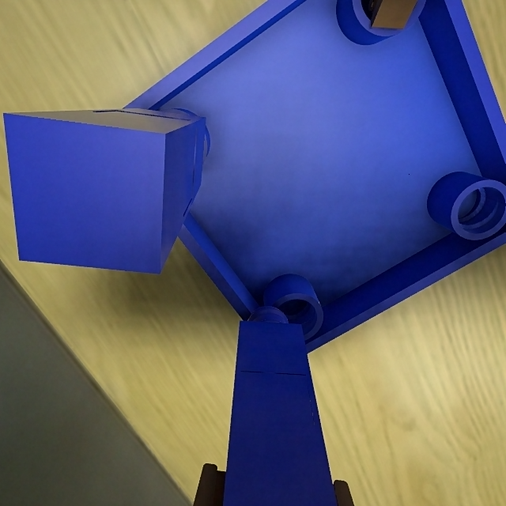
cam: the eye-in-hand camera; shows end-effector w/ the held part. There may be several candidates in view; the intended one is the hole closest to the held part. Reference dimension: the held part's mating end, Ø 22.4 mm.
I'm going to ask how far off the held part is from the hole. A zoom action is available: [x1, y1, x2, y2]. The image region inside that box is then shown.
[190, 220, 380, 410]
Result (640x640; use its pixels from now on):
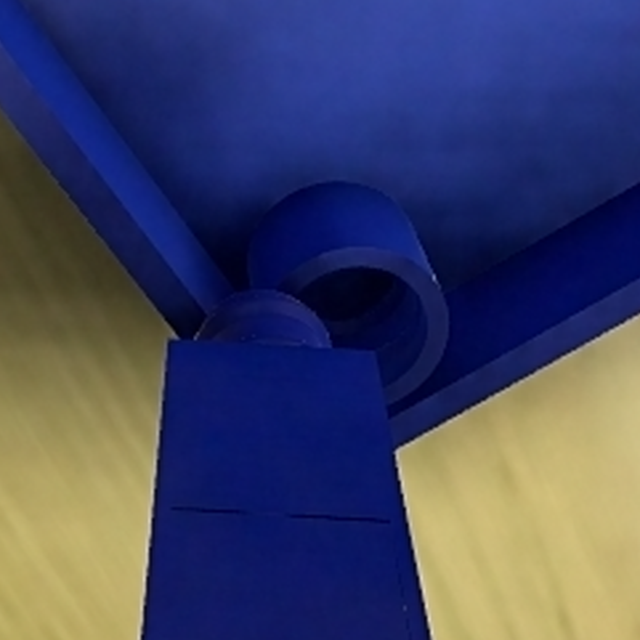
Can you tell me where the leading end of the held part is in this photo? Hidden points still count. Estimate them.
(260, 341)
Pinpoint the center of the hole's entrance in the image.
(354, 332)
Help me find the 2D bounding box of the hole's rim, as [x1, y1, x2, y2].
[280, 266, 428, 395]
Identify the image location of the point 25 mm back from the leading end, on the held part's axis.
(264, 432)
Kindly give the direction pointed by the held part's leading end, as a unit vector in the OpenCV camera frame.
[0.01, -0.36, 0.93]
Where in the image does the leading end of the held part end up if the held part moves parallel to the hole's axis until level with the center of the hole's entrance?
(260, 338)
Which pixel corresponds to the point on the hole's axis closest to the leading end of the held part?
(355, 334)
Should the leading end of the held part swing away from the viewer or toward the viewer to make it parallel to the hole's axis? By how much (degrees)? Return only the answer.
1° toward
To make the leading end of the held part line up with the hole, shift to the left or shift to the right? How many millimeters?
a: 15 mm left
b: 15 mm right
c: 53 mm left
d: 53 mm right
b
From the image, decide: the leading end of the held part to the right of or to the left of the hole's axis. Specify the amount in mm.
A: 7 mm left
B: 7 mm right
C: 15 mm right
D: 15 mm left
D
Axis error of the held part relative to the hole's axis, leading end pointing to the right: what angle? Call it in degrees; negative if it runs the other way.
+4
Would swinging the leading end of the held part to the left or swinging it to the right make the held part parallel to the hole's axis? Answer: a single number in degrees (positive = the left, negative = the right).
+4
